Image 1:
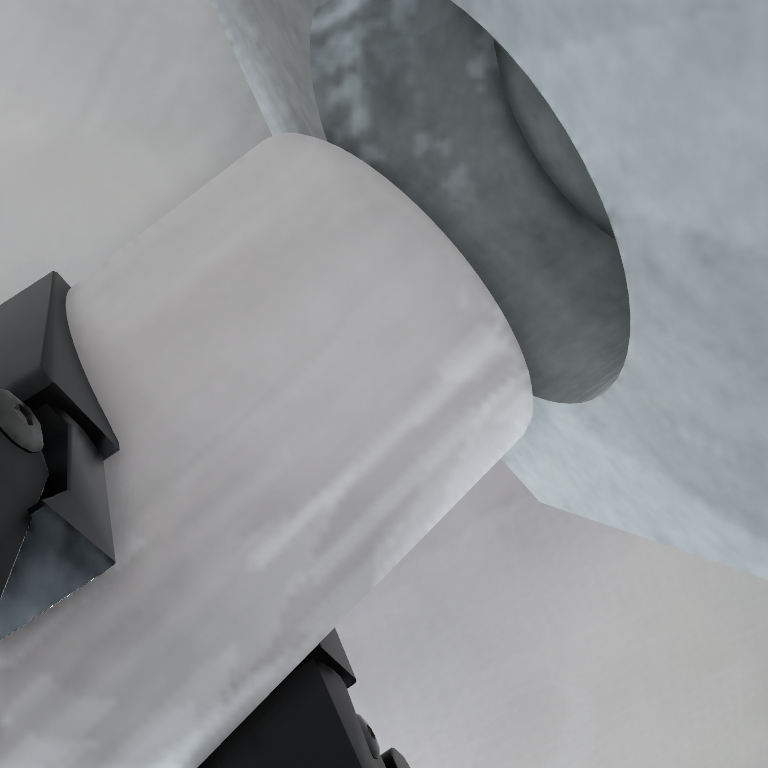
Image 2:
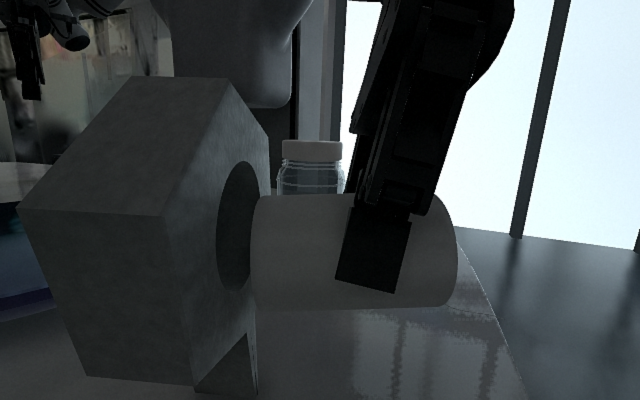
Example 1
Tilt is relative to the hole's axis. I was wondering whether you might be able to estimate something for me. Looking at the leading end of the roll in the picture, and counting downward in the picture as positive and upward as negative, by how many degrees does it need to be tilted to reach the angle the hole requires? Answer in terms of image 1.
+6°

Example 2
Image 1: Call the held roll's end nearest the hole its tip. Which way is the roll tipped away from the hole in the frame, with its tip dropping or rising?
rising

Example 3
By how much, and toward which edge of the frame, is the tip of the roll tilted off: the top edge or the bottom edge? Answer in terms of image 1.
6° toward the top edge

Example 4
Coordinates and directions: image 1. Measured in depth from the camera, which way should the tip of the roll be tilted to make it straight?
Toward the camera

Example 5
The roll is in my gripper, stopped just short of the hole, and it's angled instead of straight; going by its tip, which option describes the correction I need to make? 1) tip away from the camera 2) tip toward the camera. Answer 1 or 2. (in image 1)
2

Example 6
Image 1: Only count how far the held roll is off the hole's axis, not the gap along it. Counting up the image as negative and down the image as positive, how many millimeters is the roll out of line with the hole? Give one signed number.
+3.3 mm

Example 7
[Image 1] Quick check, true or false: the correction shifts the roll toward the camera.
True

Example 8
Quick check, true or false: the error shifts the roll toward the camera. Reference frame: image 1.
False

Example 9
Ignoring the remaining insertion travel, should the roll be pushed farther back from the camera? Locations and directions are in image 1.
No.
